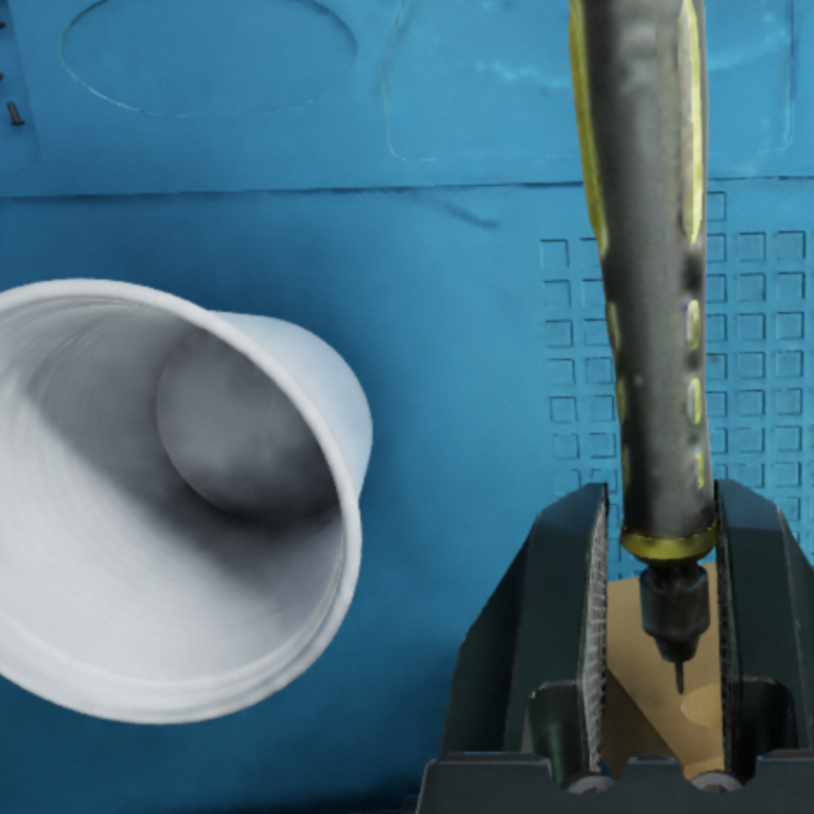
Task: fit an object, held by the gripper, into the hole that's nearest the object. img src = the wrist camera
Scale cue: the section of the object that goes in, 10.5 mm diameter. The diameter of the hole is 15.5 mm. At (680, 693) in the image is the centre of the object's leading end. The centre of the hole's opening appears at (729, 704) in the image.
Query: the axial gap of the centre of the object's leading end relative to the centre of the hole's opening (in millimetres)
2.6 mm
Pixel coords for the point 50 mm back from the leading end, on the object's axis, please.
(661, 390)
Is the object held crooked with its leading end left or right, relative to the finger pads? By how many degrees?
right, 3°
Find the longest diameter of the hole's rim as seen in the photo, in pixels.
97 px
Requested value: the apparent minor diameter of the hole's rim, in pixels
47 px
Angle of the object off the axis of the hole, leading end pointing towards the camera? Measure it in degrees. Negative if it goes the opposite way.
-6
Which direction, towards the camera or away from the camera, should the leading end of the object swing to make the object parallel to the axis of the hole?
towards
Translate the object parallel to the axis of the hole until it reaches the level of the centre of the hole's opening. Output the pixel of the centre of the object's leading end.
(681, 707)
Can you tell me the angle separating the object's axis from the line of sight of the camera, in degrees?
56°
